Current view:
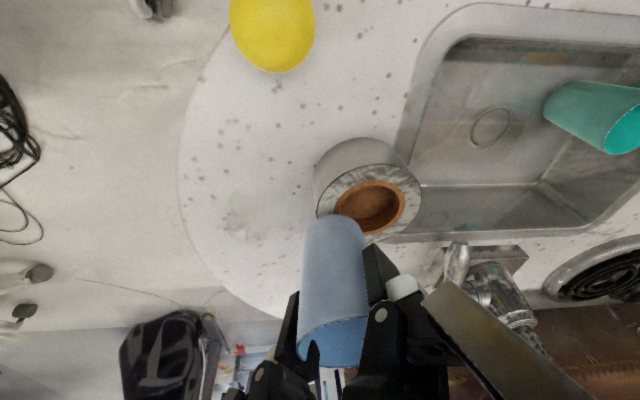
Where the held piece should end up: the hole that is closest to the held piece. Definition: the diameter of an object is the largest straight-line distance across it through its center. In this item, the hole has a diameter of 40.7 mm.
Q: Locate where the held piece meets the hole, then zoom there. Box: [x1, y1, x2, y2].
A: [170, 130, 440, 400]
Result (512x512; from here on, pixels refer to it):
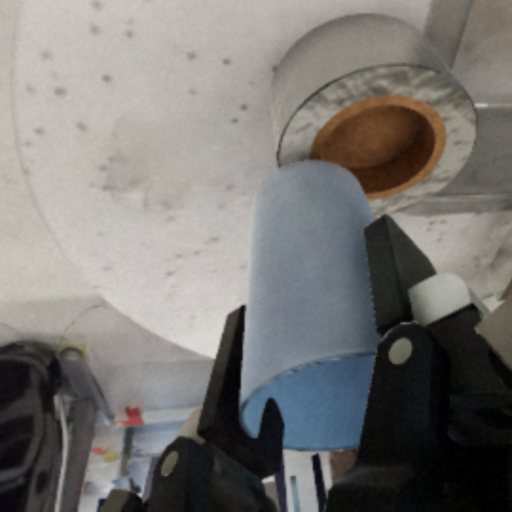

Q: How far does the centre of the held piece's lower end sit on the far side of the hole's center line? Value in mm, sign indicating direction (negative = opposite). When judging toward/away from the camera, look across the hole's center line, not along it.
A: +3.1

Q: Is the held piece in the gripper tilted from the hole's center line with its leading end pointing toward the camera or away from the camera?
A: away

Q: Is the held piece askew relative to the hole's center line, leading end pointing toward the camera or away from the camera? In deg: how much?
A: away, 2 deg
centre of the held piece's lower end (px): (307, 200)
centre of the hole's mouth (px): (377, 152)
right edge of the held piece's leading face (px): (361, 186)
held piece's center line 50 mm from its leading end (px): (333, 340)
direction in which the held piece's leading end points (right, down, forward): [-0.09, -0.59, 0.80]
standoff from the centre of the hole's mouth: 10.4 mm
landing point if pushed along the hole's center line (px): (303, 179)
